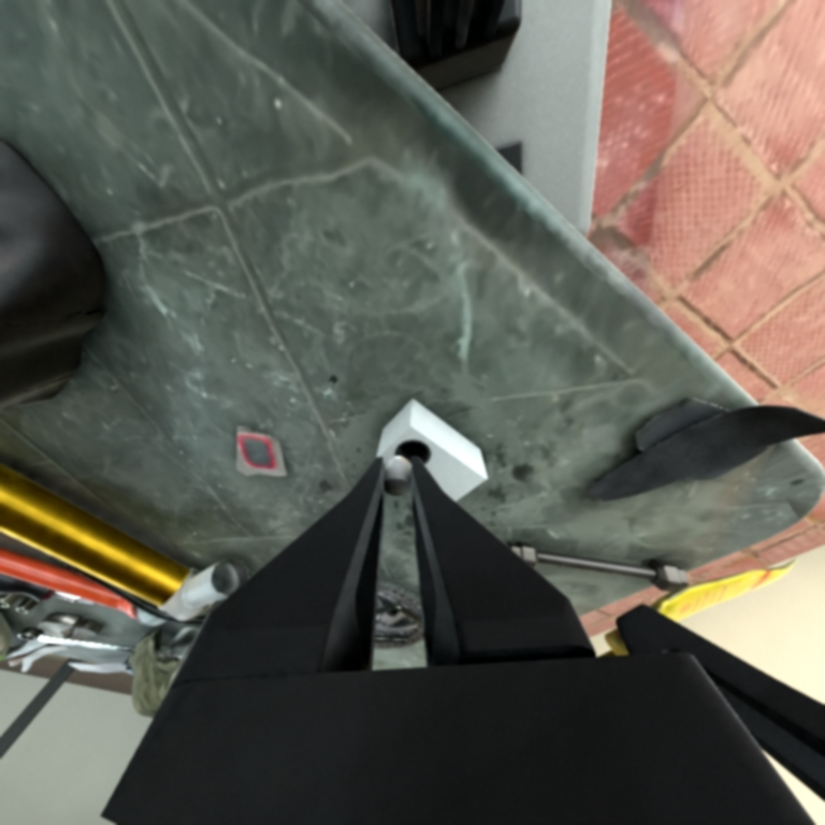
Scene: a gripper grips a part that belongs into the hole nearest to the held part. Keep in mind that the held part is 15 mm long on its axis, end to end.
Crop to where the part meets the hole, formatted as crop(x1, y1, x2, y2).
crop(340, 390, 450, 500)
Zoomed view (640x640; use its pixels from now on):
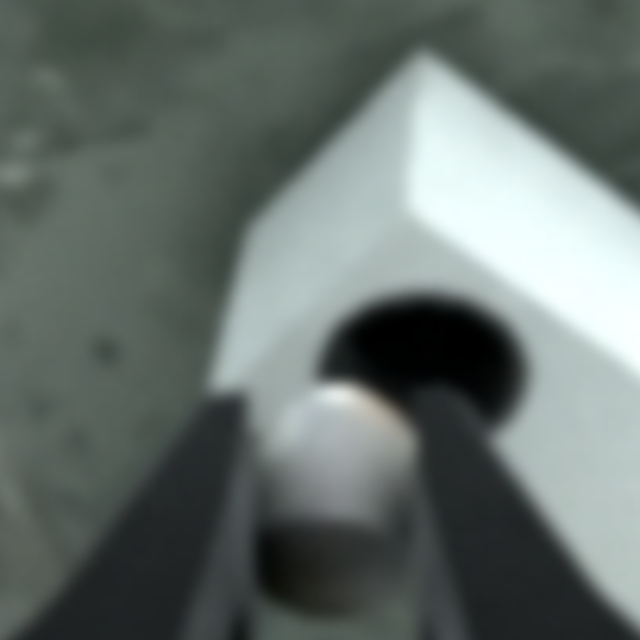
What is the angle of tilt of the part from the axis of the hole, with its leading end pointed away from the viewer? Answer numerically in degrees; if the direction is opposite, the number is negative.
-1.1
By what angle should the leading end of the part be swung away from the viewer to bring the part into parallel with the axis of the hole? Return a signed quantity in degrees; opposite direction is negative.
1.1
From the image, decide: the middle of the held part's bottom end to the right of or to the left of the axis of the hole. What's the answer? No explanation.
left
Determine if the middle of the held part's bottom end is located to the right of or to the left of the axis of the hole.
left
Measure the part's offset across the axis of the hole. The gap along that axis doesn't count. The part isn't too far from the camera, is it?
No, it isn't.
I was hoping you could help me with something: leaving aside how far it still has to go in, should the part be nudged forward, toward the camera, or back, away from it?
back
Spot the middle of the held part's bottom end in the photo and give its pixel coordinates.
[339, 423]
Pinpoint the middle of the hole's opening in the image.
[422, 376]
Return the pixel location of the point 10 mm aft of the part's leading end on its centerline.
[328, 517]
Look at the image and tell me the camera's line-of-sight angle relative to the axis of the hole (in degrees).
40.3
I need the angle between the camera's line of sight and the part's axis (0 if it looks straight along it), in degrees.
43.3
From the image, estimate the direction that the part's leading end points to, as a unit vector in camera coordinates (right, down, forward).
[0.04, -0.54, 0.84]
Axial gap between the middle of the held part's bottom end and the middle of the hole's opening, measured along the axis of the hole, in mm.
16.4 mm
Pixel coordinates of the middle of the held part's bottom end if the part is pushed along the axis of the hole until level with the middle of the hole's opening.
[356, 296]
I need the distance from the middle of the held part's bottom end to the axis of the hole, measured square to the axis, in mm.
10.5
